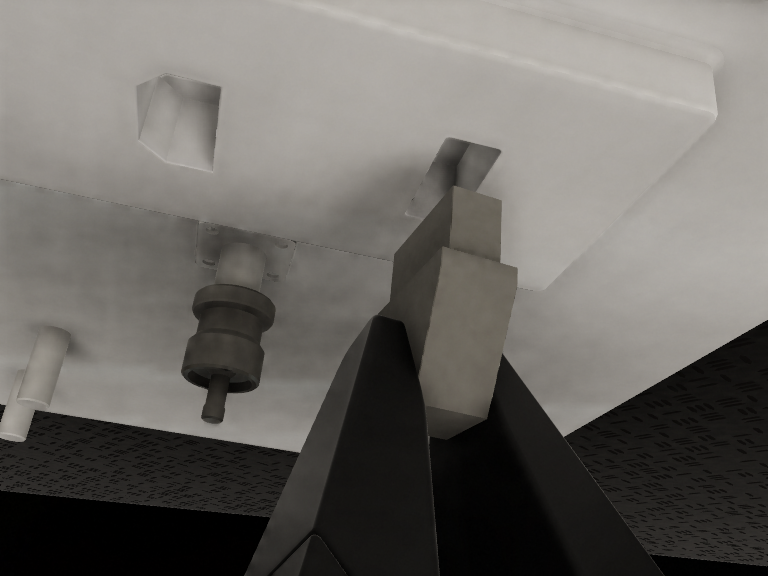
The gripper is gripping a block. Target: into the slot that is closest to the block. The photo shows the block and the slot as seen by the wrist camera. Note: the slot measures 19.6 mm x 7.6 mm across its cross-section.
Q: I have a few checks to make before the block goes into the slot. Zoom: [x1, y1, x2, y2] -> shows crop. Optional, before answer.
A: [180, 10, 640, 470]
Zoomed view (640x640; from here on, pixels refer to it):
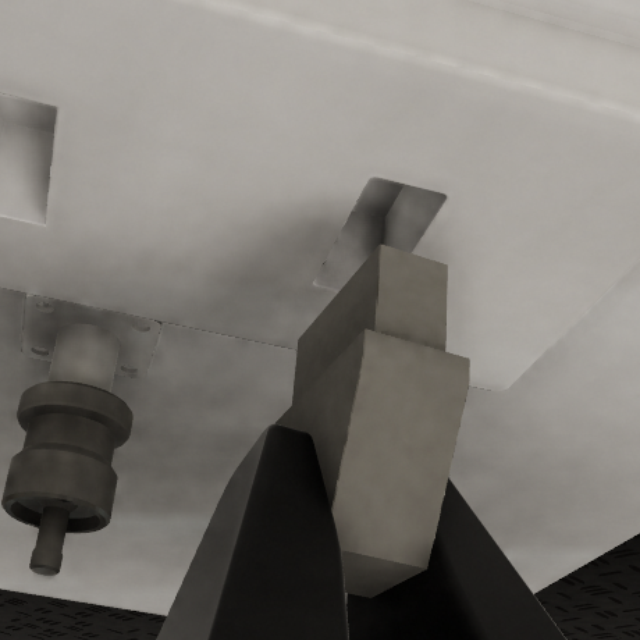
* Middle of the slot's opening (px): (375, 244)
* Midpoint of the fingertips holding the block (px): (347, 467)
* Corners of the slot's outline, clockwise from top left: (370, 177), (449, 196), (379, 301), (311, 285)
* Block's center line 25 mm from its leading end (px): (351, 564)
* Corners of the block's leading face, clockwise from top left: (380, 243), (448, 265), (357, 356), (297, 339)
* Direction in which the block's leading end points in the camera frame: [0.09, -0.88, 0.46]
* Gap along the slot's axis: 9.2 mm
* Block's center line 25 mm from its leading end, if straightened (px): (349, 565)
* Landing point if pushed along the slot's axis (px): (373, 223)

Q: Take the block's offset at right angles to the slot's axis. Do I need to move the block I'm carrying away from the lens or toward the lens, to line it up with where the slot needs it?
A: I need to move it away from the lens.

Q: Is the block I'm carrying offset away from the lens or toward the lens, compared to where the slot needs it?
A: It's offset toward the lens.

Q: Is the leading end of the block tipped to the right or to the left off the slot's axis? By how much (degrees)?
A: 0 degrees

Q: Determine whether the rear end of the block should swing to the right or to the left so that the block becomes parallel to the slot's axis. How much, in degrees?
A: 0 degrees

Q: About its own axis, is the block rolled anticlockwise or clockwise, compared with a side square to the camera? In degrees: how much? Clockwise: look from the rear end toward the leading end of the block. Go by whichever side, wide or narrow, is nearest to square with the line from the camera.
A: Clockwise, 24 degrees

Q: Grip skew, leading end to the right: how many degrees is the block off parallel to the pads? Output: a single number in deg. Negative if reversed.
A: 0

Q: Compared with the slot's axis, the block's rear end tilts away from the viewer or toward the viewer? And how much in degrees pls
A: Toward, 1 degree

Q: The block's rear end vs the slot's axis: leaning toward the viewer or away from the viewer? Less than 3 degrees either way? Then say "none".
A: none

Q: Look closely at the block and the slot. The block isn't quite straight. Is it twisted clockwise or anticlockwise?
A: clockwise
